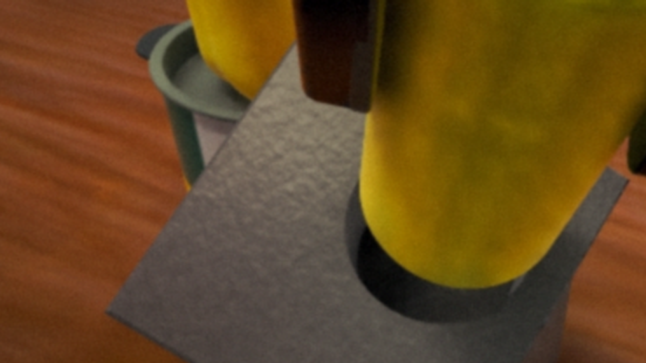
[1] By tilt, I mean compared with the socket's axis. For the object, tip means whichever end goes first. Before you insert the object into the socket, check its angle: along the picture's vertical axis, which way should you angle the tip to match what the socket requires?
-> Up
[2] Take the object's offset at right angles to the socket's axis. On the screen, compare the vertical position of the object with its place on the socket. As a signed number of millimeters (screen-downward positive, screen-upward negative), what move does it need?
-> +0.9 mm
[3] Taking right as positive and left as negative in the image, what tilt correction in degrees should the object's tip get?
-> 6.4°
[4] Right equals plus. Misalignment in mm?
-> 2.5 mm
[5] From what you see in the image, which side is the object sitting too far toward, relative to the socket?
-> The right
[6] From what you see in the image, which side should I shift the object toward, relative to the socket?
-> The left
